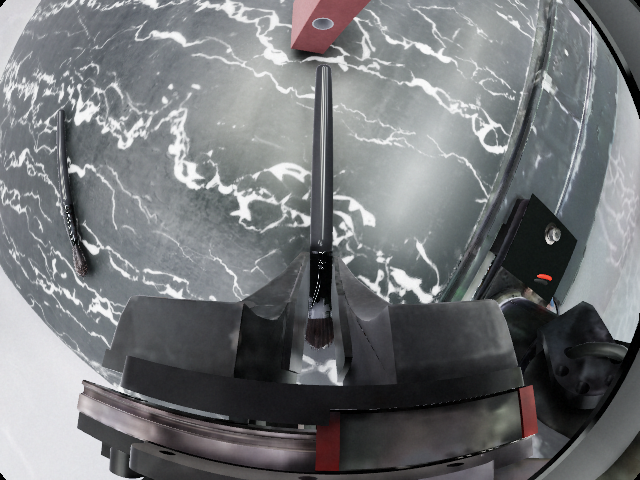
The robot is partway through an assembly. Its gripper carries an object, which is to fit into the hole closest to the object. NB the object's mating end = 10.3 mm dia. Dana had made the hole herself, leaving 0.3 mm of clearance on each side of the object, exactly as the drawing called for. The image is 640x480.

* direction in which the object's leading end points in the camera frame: [0.01, -0.99, -0.14]
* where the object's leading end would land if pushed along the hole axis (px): (323, 28)
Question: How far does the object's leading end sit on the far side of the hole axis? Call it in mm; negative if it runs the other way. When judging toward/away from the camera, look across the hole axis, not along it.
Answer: 5.0
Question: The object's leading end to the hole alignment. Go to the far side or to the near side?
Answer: near side
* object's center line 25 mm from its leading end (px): (323, 103)
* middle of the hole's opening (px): (322, 23)
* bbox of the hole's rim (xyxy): [313, 18, 332, 28]
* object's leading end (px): (323, 65)
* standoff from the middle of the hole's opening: 28.0 mm
